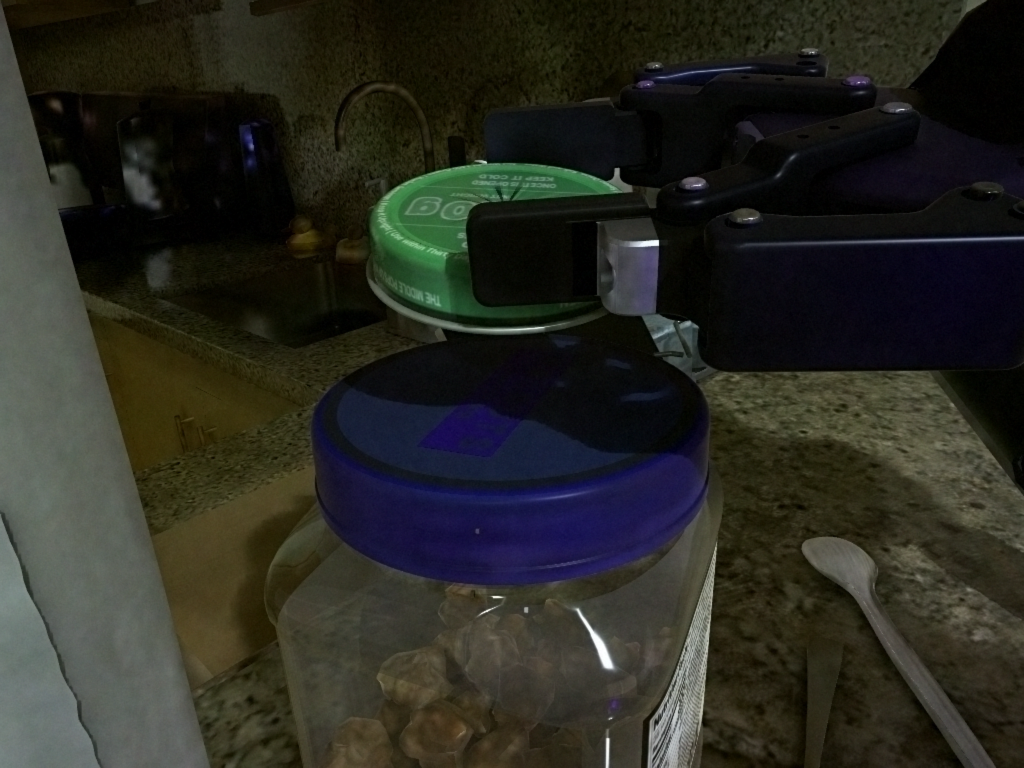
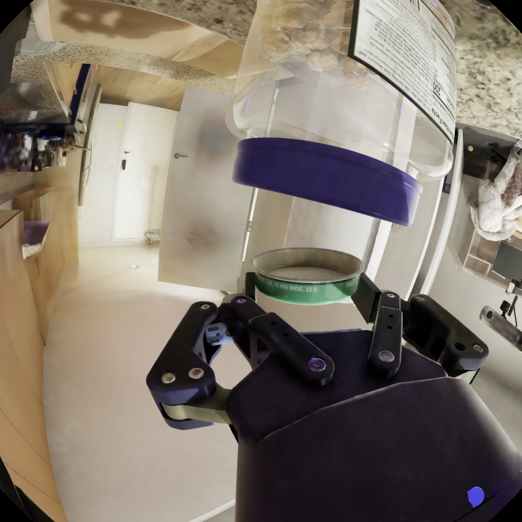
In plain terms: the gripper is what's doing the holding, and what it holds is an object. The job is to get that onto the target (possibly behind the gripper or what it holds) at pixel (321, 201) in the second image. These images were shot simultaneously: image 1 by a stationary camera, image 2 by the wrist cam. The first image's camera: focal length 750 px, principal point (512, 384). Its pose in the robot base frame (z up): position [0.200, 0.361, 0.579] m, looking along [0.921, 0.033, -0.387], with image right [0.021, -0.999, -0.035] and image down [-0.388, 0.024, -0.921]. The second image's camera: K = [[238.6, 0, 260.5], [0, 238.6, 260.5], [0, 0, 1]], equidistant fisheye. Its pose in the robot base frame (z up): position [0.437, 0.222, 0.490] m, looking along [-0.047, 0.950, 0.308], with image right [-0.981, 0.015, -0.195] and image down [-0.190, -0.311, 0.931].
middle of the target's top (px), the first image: (509, 394)
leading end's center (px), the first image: (505, 264)
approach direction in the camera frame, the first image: [0.04, 0.92, 0.39]
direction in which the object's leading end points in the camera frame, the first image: [0.00, 0.81, 0.58]
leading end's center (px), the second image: (307, 259)
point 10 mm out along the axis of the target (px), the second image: (318, 216)
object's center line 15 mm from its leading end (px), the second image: (306, 281)
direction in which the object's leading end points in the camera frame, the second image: [-0.02, -0.96, -0.28]
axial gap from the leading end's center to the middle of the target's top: 38.8 mm
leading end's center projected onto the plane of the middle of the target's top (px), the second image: (322, 201)
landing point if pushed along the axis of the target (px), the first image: (510, 394)

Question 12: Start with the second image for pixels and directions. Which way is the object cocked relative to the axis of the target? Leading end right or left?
left

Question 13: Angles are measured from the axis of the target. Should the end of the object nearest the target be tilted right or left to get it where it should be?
right

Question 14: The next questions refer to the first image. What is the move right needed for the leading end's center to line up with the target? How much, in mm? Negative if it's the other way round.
-0.4
